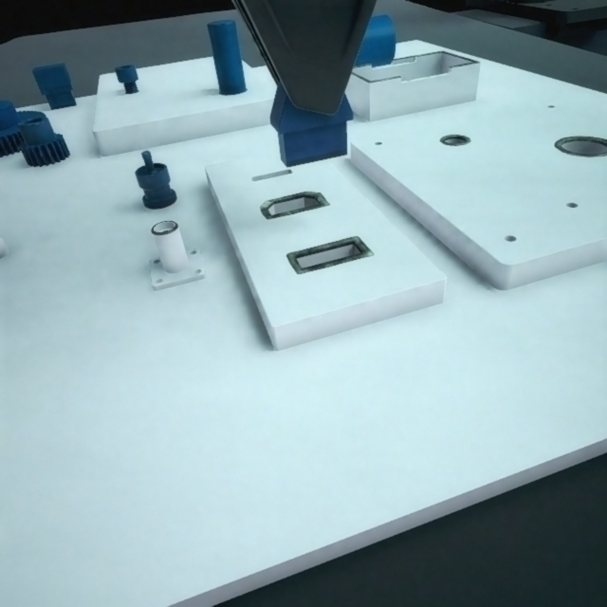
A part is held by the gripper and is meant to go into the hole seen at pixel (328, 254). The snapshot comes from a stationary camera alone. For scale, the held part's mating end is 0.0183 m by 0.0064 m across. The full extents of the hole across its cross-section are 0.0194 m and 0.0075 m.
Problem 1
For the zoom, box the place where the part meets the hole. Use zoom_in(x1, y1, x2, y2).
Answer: zoom_in(190, 90, 430, 330)
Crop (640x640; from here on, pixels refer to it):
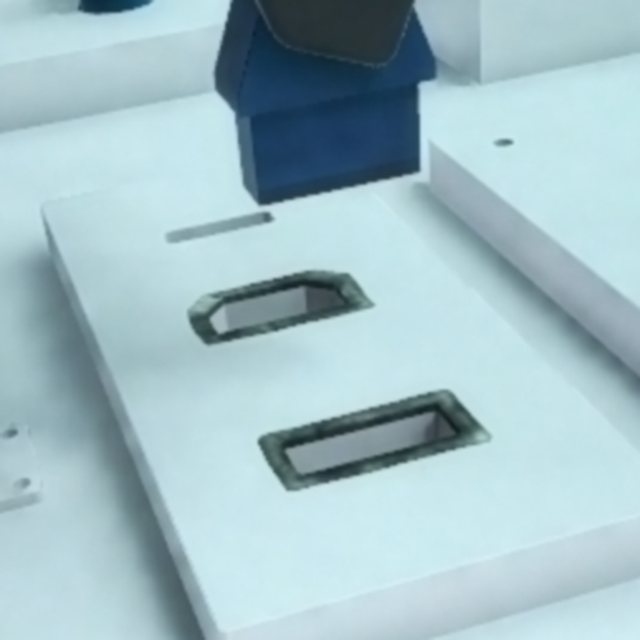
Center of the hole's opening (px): (370, 437)
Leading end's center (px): (331, 178)
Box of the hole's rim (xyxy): [278, 401, 463, 476]
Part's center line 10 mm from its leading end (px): (324, 84)

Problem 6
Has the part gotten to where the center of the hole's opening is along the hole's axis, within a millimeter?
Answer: No
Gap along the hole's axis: 25.1 mm
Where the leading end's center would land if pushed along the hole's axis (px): (347, 381)

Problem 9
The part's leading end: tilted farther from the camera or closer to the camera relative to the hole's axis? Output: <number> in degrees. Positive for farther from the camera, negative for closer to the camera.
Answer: +1

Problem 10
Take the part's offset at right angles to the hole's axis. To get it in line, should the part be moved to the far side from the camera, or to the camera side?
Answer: To the camera side, 12.8 mm.

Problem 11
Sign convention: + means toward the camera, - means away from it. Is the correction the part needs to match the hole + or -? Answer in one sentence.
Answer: The correction is +.

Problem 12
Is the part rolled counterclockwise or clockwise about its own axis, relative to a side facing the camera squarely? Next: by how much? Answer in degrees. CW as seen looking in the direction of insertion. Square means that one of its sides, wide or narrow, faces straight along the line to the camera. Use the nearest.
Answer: Counterclockwise, 18 deg
